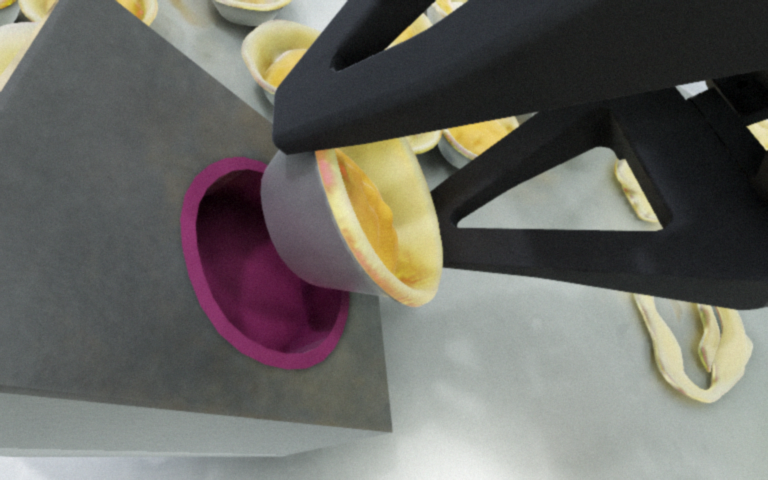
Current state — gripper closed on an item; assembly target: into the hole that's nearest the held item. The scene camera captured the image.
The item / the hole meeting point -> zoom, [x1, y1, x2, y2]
[90, 50, 460, 420]
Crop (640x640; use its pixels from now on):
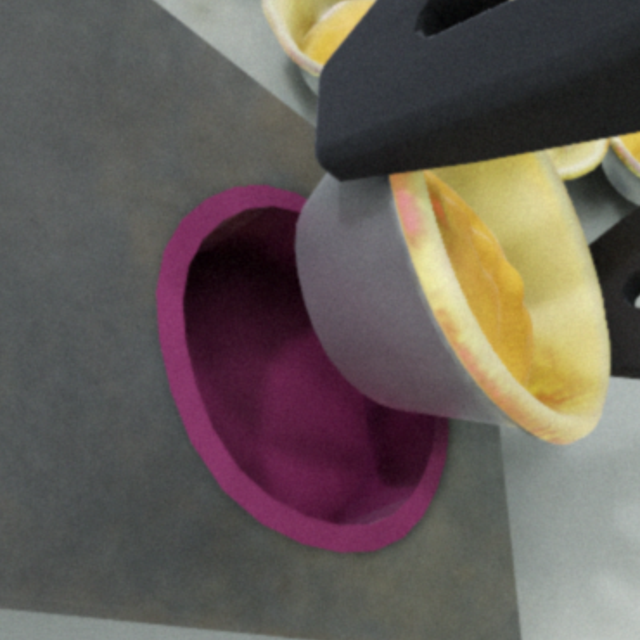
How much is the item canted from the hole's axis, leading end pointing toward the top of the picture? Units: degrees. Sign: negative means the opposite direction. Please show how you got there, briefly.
Leading end at (367, 299)
20 mm back along its center line: (495, 246)
If it were straight, that would be at (485, 234)
The difference has a component of 14.5 px toward the bottom of the picture
At about 8.03 px/mm, that's 14.5 / 8.03 = 1.8 mm
Its tail end leans asin(1.8 / 20) = 5° that way, so its leading end points toward the top of the picture
Final answer: +5
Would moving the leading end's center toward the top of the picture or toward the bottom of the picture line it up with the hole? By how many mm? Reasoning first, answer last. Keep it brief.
Leading end at (367, 299), hole at (329, 357)
Gap along the axis ≈ 6.8 mm
Pushed straight in, it lands at (332, 318)
Its miss has a component of 33.3 px toward the top of the picture
Scale that way ≈ 7.28 px/mm
Offset = 33.3 / 7.28 = 4.6 mm
Final answer: Down, 4.6 mm
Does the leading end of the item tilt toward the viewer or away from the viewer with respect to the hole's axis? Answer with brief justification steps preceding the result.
Leading end at (367, 299)
20 mm back along its center line: (495, 246)
If it were straight, that would be at (485, 234)
The difference has a component of 4.8 px away from the viewer
At about 3.22 px/mm, that's 4.8 / 3.22 = 1.5 mm
Its tail end leans asin(1.5 / 20) = 4° that way, so its leading end points toward the viewer
Final answer: Toward
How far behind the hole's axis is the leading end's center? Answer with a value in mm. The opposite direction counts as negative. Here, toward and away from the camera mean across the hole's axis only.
+4.7
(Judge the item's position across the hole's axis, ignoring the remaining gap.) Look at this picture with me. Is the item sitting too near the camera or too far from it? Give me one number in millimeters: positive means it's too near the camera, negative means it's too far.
-4.7 mm
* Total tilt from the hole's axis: 7 deg
